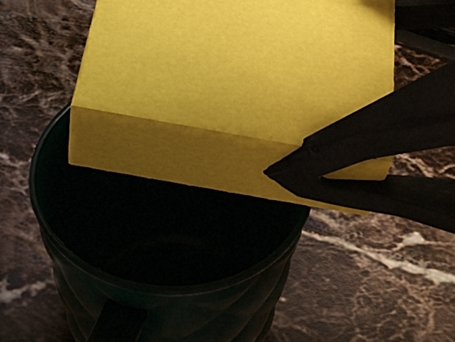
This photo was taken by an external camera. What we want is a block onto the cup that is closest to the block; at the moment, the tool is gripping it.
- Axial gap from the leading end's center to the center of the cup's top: 22.8 mm
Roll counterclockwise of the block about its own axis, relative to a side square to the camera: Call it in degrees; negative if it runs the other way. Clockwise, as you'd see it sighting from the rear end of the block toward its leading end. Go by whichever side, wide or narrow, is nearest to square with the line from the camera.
4
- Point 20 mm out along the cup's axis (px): (172, 129)
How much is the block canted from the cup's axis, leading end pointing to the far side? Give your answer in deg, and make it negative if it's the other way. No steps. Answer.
3
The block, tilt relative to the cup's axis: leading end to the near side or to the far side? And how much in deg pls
3° to the far side
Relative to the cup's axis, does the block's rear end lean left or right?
Right
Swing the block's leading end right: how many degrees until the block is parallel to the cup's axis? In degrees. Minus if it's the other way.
6
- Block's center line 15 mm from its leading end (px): (238, 67)
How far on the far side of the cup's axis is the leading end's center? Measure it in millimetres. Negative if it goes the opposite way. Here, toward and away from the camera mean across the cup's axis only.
10.1
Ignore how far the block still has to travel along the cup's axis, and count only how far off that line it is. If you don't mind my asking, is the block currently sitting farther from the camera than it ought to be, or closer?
farther
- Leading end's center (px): (231, 100)
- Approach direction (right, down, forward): [-0.04, 0.64, 0.77]
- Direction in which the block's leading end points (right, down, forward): [-0.15, 0.59, 0.80]
